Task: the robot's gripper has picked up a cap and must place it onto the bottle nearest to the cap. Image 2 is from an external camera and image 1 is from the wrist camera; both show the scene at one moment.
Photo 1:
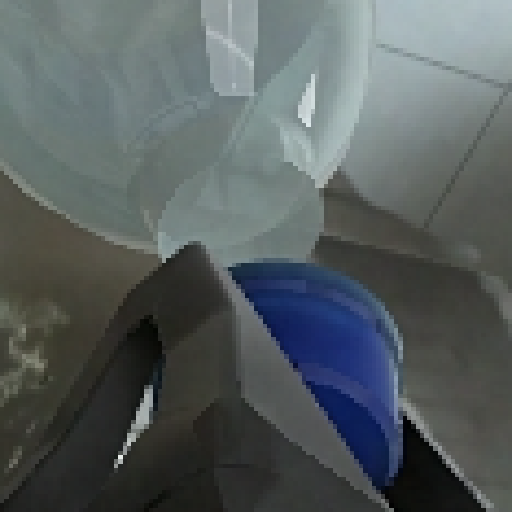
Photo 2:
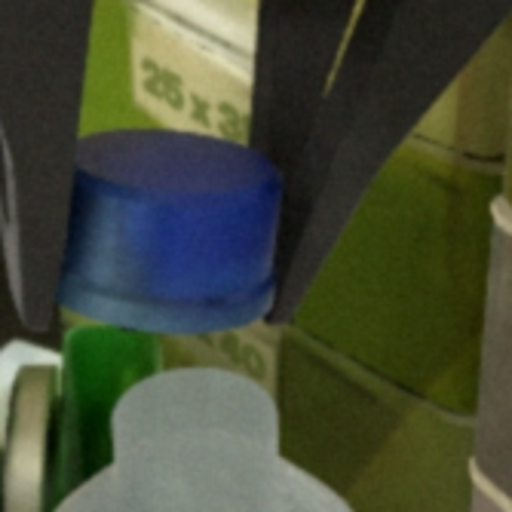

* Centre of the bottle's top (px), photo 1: (241, 228)
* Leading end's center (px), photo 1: (276, 358)
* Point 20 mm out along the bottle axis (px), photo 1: (274, 313)
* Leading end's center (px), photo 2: (155, 286)
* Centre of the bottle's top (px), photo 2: (194, 417)
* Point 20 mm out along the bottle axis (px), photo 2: (189, 313)
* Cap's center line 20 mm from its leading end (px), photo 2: (170, 159)
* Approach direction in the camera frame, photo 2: [0.11, 0.79, 0.61]
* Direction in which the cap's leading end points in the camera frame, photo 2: [-0.06, 0.90, 0.44]
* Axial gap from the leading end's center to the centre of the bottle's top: 22.9 mm
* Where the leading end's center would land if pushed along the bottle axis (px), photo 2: (162, 404)
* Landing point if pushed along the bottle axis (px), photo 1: (239, 259)
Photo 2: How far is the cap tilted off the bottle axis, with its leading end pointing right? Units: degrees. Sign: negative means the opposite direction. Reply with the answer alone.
-9
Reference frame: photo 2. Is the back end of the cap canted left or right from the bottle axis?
Right
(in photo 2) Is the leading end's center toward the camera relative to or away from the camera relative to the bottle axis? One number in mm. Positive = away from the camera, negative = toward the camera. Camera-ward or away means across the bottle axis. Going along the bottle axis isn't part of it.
3.5
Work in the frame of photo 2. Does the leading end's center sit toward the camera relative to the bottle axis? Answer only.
No
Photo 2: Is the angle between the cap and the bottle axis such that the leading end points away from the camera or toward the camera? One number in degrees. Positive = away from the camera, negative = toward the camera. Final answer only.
-13
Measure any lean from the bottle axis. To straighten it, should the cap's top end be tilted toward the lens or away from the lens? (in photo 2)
Toward the lens, 13 degrees.
